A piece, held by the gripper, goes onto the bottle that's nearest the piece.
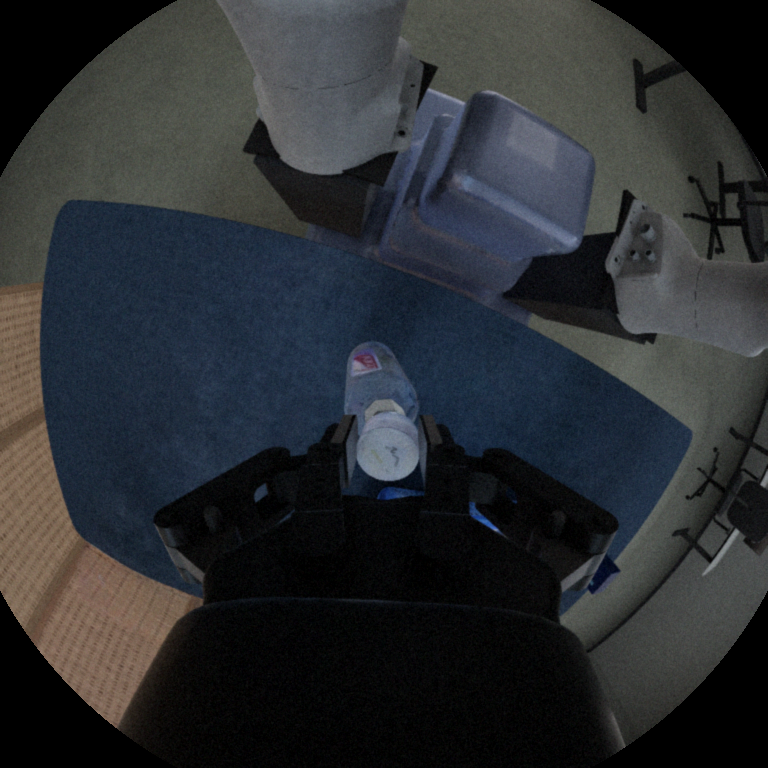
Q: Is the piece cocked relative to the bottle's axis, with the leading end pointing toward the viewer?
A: no
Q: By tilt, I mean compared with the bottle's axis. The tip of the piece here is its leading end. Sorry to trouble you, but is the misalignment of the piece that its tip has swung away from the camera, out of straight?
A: Yes
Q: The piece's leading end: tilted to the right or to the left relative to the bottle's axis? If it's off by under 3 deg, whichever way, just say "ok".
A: right
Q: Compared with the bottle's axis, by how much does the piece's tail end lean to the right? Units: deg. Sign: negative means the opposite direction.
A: -12
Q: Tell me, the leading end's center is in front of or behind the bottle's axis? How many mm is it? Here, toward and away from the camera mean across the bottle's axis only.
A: in front, 1.4 mm
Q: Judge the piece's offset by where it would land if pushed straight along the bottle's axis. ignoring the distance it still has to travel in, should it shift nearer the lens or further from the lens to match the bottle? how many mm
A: further from the lens, 1.4 mm
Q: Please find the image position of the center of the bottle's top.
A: (386, 429)
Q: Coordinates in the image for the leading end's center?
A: (390, 437)
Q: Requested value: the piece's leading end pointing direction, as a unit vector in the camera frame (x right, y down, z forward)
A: [0.11, -0.29, 0.95]
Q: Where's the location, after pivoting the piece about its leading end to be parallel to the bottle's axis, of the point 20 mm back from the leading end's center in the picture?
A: (395, 455)
